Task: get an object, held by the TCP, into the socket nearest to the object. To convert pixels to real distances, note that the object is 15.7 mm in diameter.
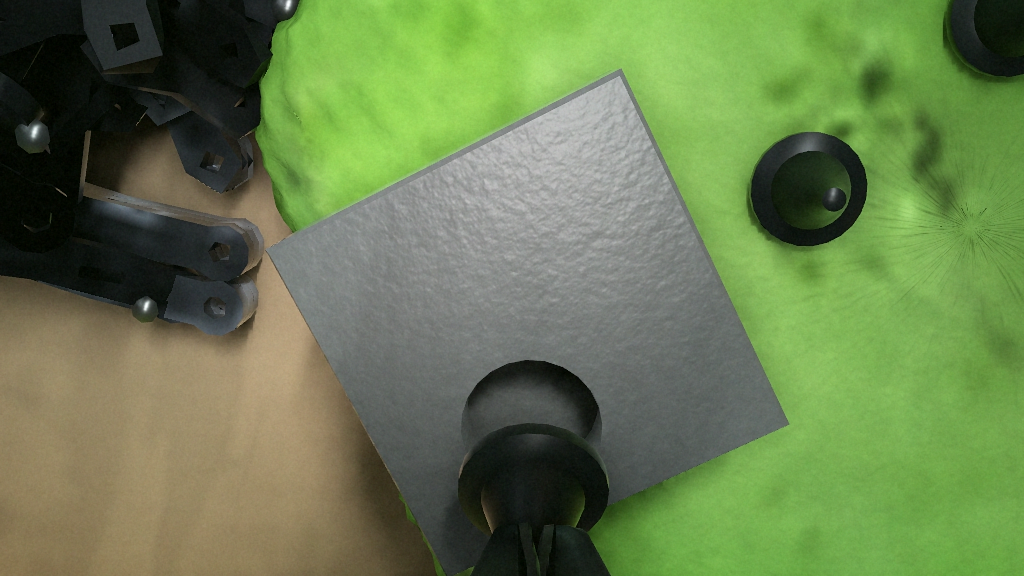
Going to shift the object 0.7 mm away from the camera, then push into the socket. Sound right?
Not yet. Swing the object's tail end 19° towards the camera, pivoting on its leading end. Then make that move, and guide it straight in.
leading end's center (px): (533, 475)
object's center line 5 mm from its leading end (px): (532, 508)
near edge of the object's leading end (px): (537, 416)
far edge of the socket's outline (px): (527, 494)
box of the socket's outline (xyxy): [460, 359, 602, 494]
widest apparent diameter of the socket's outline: 142 px
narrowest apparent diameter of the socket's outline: 134 px
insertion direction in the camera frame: [0.04, -0.20, 0.98]
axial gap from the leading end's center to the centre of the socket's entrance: 16.9 mm
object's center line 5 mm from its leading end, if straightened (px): (532, 494)
